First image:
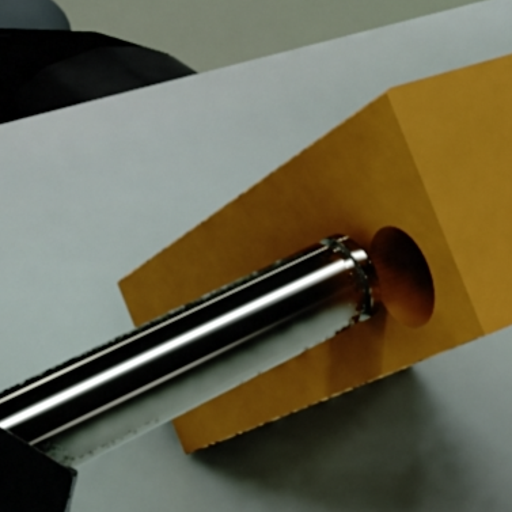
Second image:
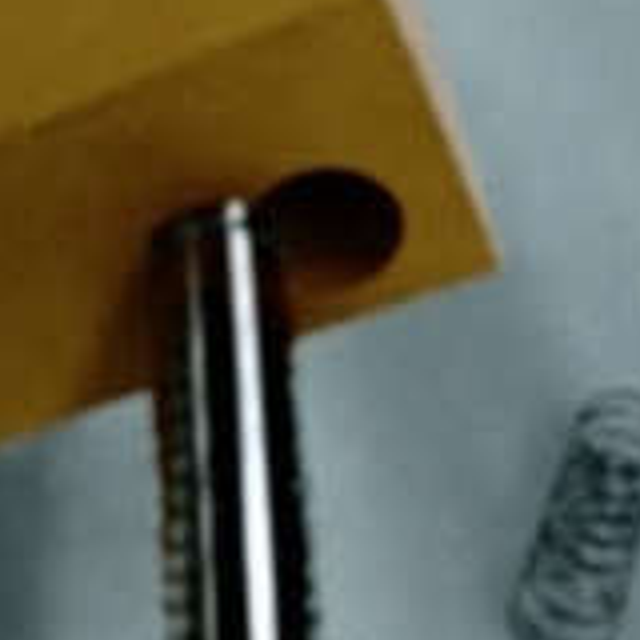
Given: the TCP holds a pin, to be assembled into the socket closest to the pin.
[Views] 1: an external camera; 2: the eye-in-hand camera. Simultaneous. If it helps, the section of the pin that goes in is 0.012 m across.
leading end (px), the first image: x=356, y=273
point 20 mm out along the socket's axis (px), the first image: x=270, y=325
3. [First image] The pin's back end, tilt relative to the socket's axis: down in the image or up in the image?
down
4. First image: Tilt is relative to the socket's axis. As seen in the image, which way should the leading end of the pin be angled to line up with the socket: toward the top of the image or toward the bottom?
bottom
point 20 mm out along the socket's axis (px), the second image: x=352, y=400
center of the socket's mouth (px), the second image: x=324, y=233
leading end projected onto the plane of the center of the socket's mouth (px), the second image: x=215, y=242
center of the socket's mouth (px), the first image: x=401, y=277
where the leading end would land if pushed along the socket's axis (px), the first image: x=361, y=271
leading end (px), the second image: x=216, y=248
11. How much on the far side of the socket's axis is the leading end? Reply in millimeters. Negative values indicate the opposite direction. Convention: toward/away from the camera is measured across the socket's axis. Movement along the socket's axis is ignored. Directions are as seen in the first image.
+9.1
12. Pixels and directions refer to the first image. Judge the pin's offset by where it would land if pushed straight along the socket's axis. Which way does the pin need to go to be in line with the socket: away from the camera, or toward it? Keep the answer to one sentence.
It needs to go toward the camera.
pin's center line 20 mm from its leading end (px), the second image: x=229, y=436
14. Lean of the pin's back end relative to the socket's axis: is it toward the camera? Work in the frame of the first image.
no
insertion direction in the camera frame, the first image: [0.77, -0.29, 0.57]
